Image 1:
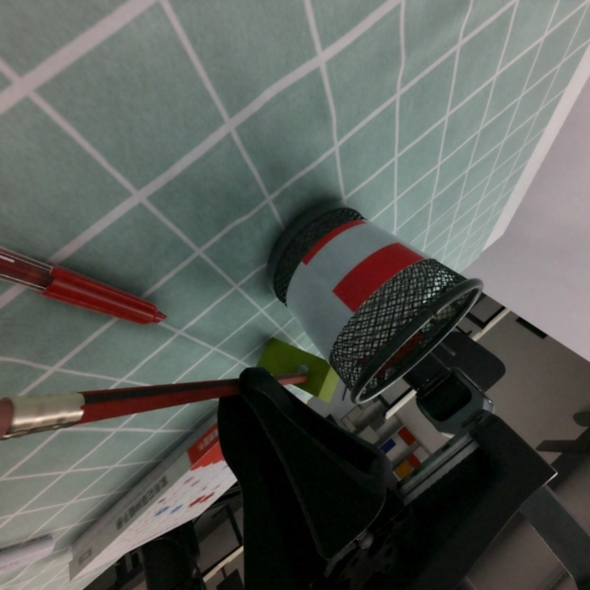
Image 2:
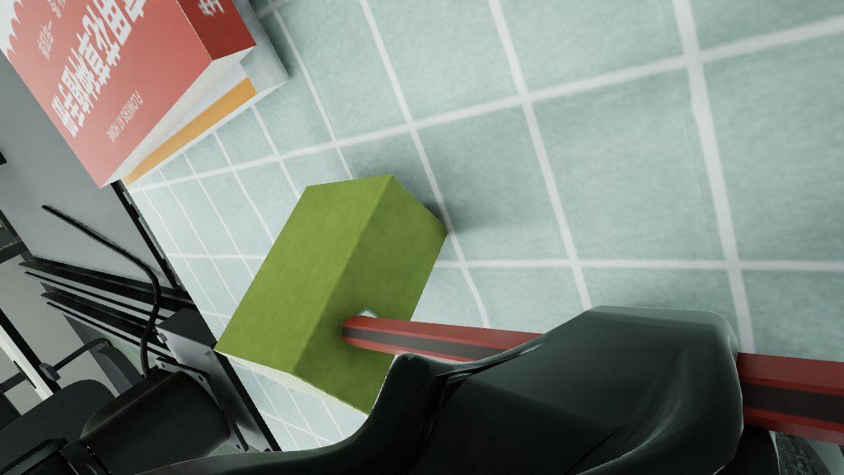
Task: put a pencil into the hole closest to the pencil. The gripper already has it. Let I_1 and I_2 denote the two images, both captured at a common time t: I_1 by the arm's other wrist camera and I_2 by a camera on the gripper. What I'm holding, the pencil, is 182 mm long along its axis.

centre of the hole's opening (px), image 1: (303, 369)
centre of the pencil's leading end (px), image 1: (302, 377)
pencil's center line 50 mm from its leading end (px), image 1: (277, 380)
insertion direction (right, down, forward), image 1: [0.31, 0.45, 0.84]
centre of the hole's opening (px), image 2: (365, 326)
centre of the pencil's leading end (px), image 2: (353, 330)
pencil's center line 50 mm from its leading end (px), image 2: (470, 348)
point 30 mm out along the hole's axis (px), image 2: (444, 339)
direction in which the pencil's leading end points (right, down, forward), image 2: [-0.54, 0.08, 0.84]
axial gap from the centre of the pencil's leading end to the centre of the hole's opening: 3.5 mm
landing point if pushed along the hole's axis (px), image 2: (346, 329)
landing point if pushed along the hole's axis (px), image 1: (304, 377)
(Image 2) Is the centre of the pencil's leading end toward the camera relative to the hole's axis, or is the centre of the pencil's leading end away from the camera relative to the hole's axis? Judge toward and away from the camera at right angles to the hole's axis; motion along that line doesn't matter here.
toward
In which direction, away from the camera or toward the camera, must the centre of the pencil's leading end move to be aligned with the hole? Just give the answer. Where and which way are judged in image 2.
away
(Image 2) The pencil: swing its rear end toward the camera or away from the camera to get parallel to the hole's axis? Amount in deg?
away, 12 degrees
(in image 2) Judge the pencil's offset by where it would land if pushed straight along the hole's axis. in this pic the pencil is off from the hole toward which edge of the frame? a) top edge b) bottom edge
b
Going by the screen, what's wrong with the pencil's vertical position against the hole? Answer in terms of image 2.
It's low
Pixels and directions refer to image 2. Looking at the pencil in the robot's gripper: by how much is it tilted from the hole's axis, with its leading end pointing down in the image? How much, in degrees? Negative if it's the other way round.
1
